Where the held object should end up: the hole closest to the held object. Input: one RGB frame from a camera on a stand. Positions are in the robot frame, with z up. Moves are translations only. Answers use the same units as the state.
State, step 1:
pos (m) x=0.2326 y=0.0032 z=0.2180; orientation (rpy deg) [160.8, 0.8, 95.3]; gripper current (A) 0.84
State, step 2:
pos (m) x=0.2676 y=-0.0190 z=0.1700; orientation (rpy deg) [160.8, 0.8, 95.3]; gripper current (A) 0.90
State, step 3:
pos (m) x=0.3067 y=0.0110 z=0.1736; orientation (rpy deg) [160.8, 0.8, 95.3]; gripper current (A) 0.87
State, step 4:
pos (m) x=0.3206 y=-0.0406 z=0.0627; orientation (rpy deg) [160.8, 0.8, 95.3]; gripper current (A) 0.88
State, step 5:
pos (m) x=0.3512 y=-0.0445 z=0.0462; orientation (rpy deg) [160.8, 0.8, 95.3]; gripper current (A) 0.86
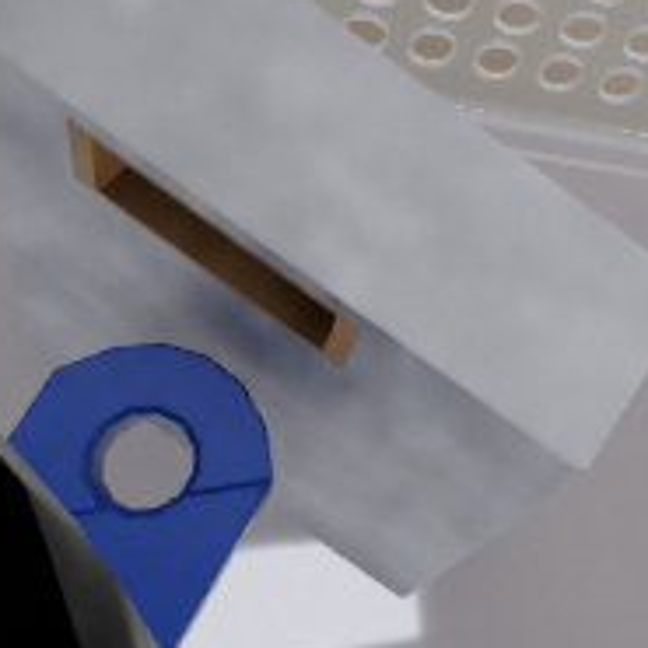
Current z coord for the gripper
0.0462
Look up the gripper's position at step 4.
x=0.3206 y=-0.0406 z=0.0627
